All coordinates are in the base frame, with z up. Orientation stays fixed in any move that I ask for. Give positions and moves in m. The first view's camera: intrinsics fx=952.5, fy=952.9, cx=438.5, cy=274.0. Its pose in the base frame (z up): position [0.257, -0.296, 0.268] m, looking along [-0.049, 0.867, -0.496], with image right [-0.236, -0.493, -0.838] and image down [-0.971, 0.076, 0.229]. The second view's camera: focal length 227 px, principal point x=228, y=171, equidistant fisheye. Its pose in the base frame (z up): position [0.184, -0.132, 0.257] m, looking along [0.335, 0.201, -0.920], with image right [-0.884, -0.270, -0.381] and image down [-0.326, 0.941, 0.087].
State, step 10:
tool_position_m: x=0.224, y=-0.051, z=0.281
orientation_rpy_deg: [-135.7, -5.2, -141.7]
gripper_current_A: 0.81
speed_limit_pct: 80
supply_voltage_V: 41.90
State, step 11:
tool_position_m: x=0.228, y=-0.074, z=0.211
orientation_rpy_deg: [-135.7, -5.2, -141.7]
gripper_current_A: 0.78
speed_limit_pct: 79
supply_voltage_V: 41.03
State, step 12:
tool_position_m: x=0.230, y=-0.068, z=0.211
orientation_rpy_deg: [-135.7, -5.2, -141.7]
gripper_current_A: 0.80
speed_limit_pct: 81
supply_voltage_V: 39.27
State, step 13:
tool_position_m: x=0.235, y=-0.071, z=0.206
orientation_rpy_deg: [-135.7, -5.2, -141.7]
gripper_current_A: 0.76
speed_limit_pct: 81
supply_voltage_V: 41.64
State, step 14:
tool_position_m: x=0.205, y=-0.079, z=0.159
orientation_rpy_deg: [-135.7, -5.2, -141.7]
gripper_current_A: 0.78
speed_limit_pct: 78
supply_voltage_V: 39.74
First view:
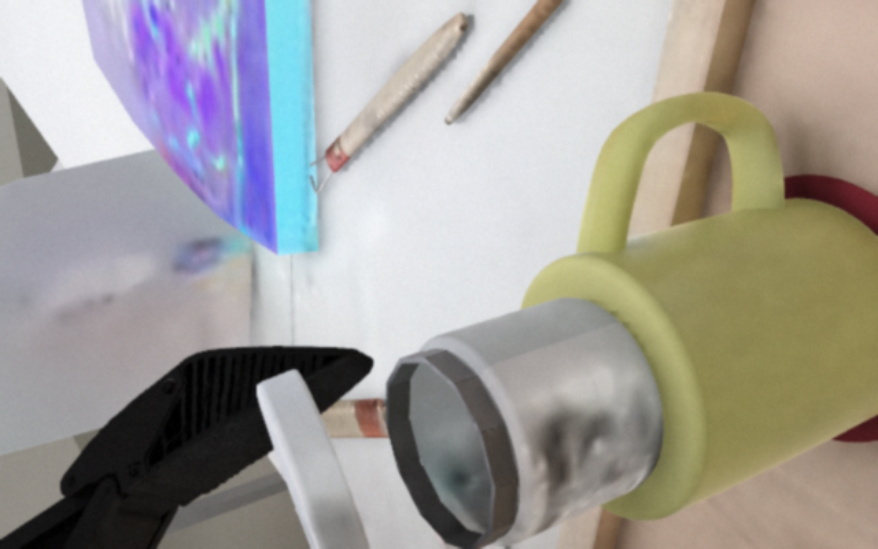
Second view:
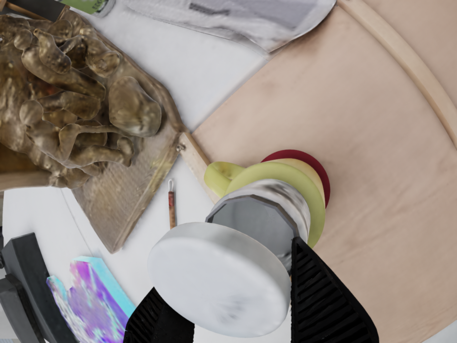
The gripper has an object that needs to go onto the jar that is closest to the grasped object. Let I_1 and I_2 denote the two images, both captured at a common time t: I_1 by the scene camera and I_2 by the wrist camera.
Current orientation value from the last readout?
[-135.7, -5.2, -141.7]
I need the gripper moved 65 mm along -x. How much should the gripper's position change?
x=-0.065, y=0.000, z=0.000
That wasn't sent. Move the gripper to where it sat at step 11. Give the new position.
x=0.228, y=-0.074, z=0.211
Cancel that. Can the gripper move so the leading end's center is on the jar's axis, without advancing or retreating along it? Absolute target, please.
x=0.204, y=-0.084, z=0.159
